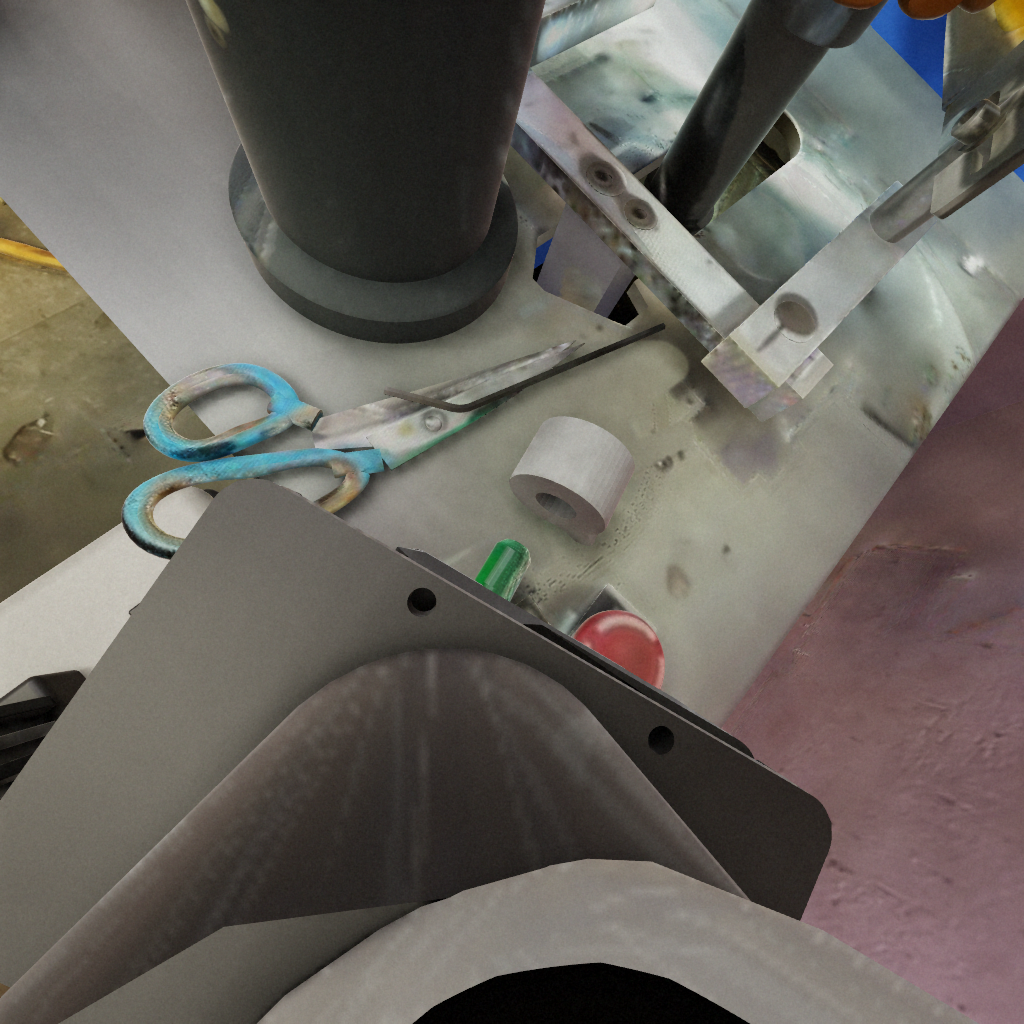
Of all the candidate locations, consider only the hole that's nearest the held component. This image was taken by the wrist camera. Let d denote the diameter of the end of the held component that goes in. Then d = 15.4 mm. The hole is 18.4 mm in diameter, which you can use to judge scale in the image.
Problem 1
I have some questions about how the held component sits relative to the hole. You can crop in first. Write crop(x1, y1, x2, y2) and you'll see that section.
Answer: crop(420, 480, 610, 670)
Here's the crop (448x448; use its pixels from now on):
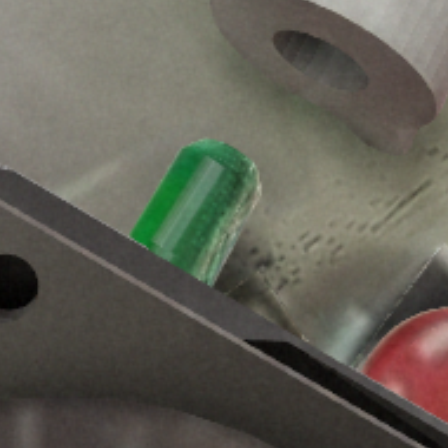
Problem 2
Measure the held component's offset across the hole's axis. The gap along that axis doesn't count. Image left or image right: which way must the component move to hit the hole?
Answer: Image right
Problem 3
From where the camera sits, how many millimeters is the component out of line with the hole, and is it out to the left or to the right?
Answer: 5.8 mm, to the left
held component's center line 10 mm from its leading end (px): (202, 203)
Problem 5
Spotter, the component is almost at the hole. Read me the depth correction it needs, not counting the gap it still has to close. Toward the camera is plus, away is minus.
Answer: -2.2 mm
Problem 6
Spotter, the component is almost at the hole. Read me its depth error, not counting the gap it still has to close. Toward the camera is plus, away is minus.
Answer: +2.2 mm
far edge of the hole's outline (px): (310, 77)
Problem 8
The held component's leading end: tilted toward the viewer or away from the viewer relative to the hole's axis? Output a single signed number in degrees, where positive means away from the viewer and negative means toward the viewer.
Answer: -0.2
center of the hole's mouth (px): (320, 61)
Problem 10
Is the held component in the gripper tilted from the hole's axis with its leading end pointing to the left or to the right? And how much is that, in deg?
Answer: 0.0°
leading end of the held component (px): (231, 151)
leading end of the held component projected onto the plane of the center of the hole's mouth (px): (292, 41)
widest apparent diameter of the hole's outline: 107 px
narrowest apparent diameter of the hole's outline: 39 px
